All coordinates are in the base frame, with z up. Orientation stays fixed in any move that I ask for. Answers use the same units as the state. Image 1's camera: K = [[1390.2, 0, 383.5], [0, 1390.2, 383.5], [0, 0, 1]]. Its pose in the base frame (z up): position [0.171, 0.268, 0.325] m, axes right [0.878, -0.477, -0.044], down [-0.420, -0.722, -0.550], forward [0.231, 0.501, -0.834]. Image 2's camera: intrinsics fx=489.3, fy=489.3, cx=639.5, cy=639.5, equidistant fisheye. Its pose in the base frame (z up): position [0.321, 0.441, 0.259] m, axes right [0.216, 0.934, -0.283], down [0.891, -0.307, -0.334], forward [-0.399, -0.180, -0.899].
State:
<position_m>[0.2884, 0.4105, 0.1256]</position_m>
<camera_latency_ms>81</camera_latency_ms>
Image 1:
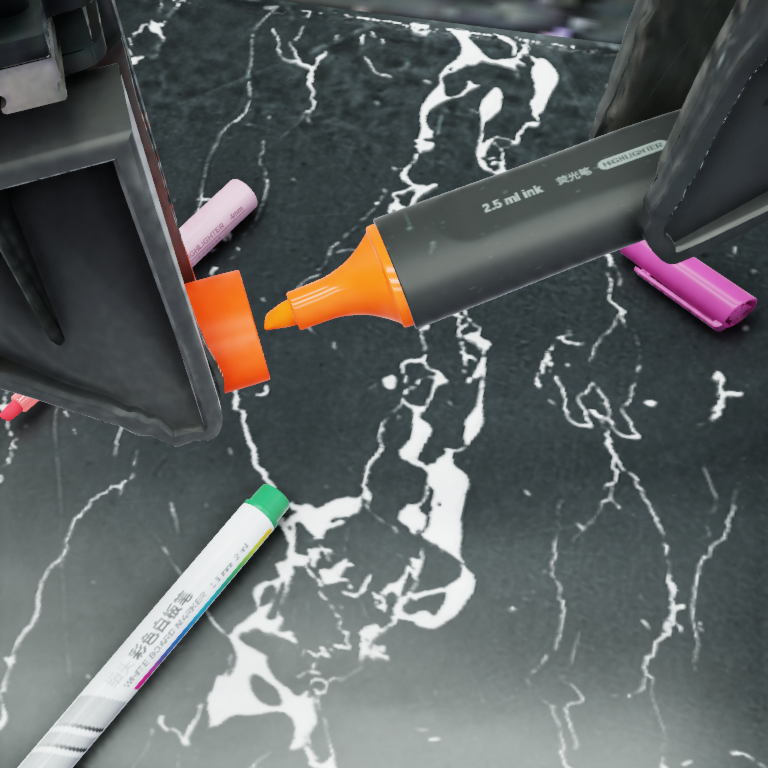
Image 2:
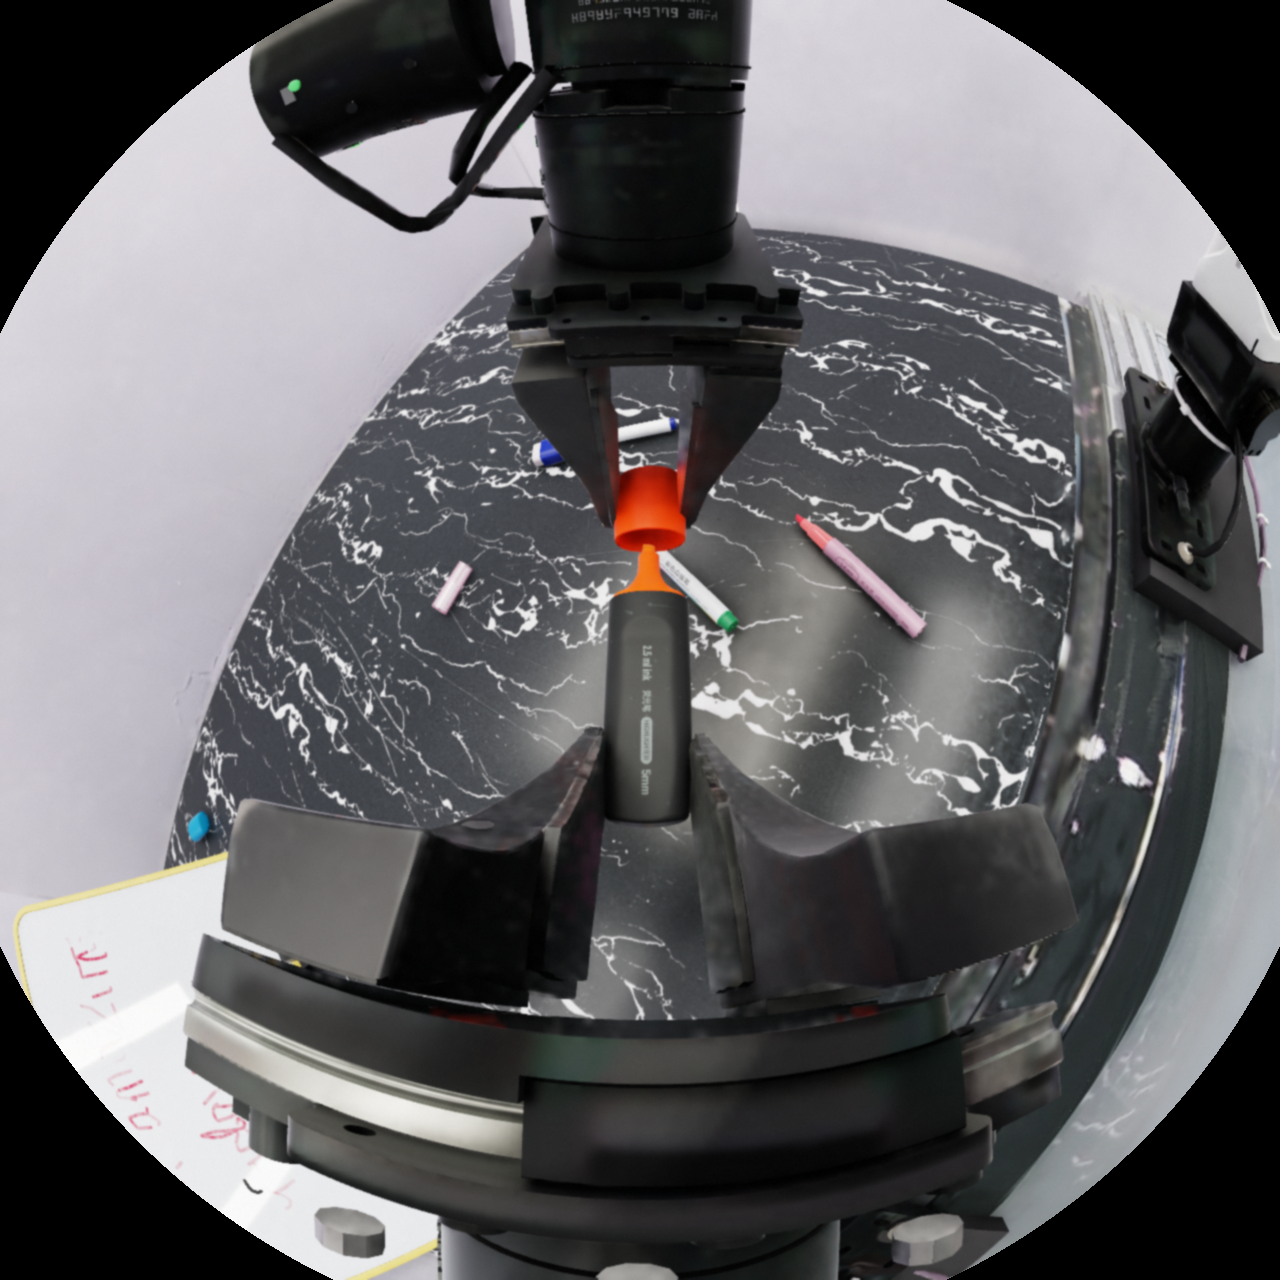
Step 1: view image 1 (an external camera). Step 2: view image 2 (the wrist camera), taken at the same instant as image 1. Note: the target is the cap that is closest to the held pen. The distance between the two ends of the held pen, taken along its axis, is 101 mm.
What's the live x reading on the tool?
0.2884 m
